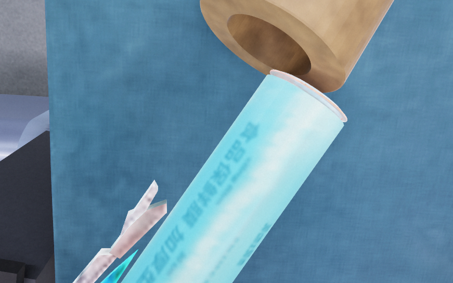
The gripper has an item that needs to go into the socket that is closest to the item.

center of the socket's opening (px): (267, 46)
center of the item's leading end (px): (309, 93)
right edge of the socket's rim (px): (309, 71)
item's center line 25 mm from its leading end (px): (278, 137)
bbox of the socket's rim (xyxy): [226, 13, 311, 75]
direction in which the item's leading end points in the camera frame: [0.58, -0.82, -0.02]
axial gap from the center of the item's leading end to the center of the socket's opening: 0.007 m
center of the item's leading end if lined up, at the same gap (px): (259, 59)
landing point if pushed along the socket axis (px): (316, 80)
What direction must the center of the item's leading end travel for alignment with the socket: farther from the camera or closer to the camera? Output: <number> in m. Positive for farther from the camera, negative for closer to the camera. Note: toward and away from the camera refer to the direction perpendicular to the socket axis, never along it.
-0.005
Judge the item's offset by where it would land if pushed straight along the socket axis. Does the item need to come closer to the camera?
Yes.
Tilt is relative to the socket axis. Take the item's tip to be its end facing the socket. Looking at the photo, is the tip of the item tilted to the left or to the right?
To the right.
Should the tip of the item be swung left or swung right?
It should be swung left.
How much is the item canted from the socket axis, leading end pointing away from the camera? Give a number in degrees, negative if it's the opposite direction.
-9
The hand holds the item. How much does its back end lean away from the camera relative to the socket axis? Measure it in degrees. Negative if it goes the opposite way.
+9
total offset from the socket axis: 0.028 m
